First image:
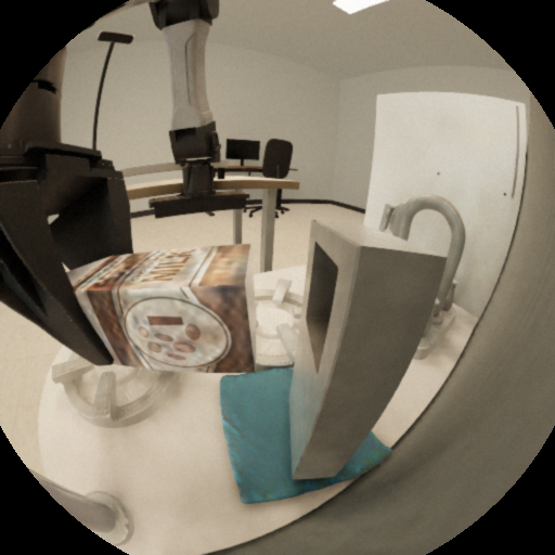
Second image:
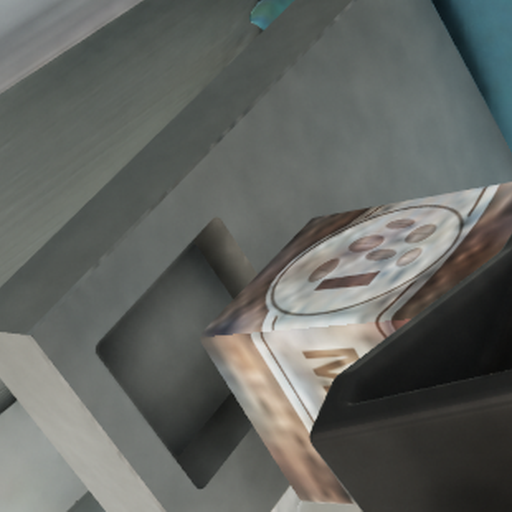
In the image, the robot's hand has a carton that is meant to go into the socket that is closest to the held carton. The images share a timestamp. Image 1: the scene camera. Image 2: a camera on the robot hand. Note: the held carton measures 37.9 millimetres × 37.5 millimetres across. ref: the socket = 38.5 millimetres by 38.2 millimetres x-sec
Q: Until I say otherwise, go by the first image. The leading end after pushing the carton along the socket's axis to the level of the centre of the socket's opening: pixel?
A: (314, 307)
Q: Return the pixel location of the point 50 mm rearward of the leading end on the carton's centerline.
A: (139, 307)
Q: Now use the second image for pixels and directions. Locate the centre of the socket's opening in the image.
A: (209, 351)
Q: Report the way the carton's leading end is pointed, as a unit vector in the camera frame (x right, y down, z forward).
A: [-0.67, 0.18, 0.71]
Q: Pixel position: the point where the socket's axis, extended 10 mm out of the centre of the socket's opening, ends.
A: (241, 354)
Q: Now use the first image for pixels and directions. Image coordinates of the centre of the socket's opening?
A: (317, 301)
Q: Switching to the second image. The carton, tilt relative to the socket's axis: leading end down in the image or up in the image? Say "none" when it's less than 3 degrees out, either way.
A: down
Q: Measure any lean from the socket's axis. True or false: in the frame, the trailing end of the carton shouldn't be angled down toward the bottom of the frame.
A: False
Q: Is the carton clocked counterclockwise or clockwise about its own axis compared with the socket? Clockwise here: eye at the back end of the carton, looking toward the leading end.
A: clockwise
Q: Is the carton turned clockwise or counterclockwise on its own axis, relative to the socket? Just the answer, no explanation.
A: clockwise
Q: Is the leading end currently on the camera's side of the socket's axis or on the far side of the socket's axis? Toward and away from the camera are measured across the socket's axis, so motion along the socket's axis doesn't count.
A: far side
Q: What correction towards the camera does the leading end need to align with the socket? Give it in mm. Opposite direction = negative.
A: 4.6
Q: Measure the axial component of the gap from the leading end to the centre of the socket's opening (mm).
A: 24.2 mm
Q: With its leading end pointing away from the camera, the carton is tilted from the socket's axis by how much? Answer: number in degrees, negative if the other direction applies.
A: 0
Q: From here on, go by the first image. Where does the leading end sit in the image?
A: (252, 304)
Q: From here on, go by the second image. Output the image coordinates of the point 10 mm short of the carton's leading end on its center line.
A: (348, 352)
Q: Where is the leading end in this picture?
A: (310, 354)
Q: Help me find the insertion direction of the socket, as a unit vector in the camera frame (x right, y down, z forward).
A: [-0.67, 0.07, 0.74]
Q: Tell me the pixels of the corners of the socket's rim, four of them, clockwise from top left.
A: (217, 213), (309, 353), (200, 493), (92, 348)
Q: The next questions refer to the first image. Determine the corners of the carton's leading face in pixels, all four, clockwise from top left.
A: (250, 242), (256, 315), (255, 374), (244, 283)
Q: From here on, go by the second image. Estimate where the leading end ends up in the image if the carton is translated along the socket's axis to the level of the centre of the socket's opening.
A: (227, 345)
